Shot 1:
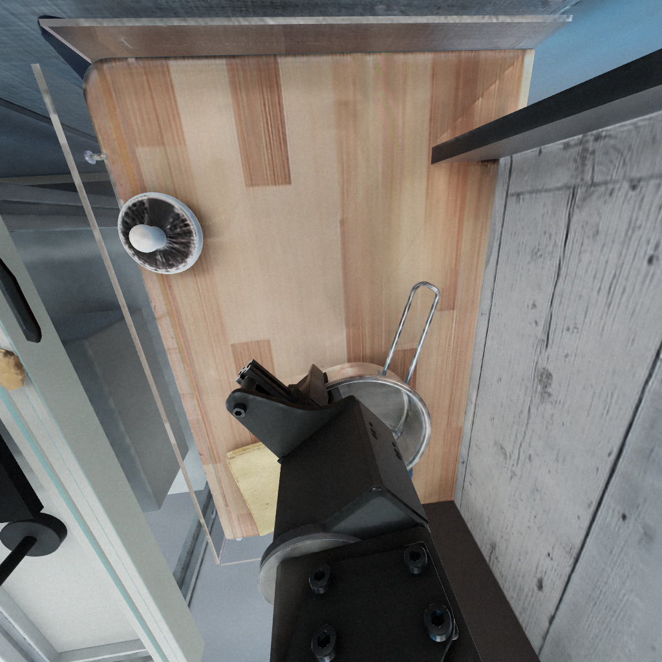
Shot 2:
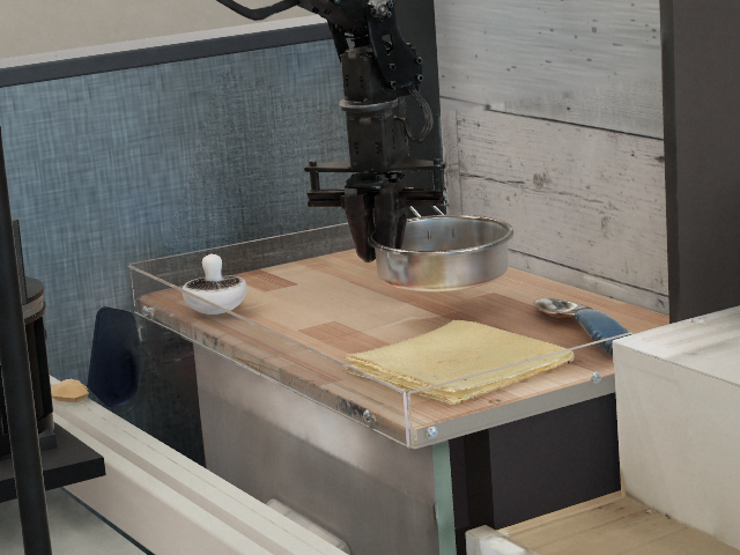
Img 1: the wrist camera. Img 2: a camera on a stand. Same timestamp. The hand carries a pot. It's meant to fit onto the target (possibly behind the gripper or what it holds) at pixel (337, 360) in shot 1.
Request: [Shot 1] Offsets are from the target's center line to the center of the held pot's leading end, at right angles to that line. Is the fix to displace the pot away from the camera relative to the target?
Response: No
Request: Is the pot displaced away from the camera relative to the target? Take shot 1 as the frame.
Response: Yes
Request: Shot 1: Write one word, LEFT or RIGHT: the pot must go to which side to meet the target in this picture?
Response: LEFT
